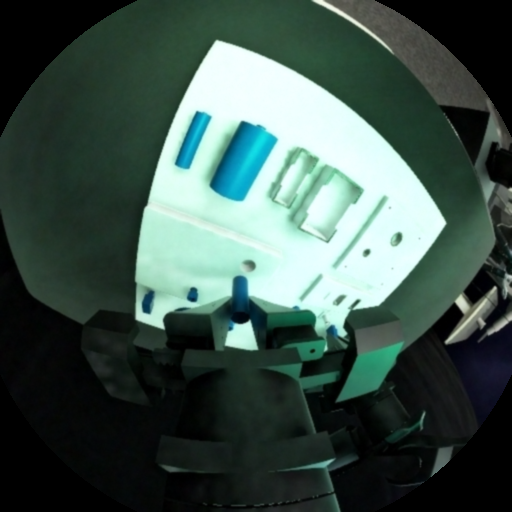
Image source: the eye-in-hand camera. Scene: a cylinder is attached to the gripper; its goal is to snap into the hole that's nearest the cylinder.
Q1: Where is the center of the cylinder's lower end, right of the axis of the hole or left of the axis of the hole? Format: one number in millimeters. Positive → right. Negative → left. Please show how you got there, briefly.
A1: Leading end at [240, 281], hole at [247, 266]
Gap along the axis ≈ 17.1 mm
Pushed straight in, it lands at [240, 270]
Its miss has a component of 7.9 px left
Scale that way ≈ 0.94 px/mm
Offset = 7.9 / 0.94 = 8.4 mm
Answer: -8.4
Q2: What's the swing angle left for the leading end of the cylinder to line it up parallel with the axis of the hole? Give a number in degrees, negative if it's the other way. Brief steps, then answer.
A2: Leading end at [240, 281]
30 mm back along its center line: [240, 302]
If it were straight, that would be at [240, 303]
The difference has a component of 0.2 px left
At about 1.12 px/mm, that's 0.2 / 1.12 = 0.2 mm
Its tail end leans asin(0.2 / 30) = 0° that way
Answer: 0
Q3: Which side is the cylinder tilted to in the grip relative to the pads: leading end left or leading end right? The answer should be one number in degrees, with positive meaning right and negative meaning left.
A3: 0
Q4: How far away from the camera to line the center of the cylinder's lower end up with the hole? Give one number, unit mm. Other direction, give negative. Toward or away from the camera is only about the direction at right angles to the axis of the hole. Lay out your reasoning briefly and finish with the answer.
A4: Leading end at [240, 281], hole at [247, 266]
Gap along the axis ≈ 17.1 mm
Pushed straight in, it lands at [240, 270]
Its miss has a component of 4.1 px farther from the camera
Scale that way ≈ 0.73 px/mm
Offset = 4.1 / 0.73 = 5.6 mm
Answer: -5.6
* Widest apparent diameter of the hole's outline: 16 px
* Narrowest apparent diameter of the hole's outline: 12 px
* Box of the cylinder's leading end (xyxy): [232, 275, 247, 287]
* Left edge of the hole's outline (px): [239, 266]
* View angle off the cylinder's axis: 38°
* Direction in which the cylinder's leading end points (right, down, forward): [-0.06, -0.51, 0.85]
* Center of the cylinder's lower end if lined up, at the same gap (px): [248, 276]
